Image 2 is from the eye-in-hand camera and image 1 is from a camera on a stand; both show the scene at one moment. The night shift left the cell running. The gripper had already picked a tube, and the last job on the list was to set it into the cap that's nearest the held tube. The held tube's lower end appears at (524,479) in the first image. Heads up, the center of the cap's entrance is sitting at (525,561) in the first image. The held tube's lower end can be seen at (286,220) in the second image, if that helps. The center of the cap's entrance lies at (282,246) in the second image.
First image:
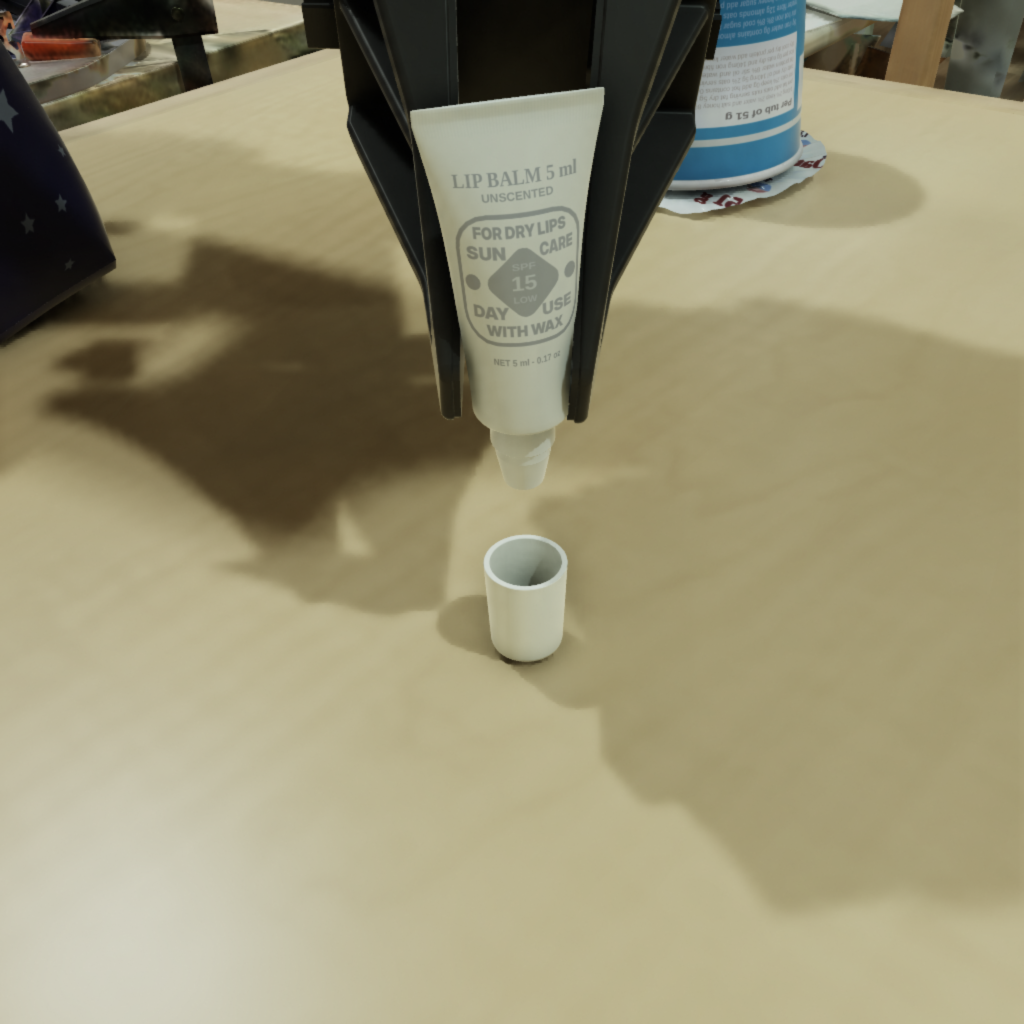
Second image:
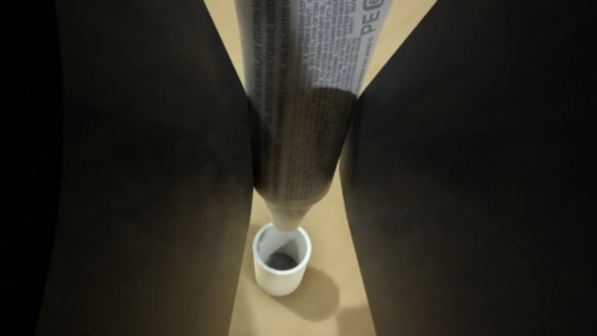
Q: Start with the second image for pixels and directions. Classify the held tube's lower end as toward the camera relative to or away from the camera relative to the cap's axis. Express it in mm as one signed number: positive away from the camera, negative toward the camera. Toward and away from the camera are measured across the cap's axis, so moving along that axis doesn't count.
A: -1.6
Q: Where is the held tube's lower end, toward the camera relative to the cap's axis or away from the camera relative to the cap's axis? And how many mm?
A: Toward, 1.6 mm
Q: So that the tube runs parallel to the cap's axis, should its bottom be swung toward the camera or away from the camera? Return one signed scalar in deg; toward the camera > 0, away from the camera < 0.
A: -5
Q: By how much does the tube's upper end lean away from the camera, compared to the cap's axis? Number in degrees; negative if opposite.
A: 5
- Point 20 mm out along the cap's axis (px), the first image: (522,471)
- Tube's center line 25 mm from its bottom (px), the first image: (519,356)
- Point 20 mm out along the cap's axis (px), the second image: (287,207)
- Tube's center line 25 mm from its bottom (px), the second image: (296,143)
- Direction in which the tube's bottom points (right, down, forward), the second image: [-0.09, 0.64, 0.77]
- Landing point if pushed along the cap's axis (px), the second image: (281,252)
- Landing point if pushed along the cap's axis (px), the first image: (526,555)
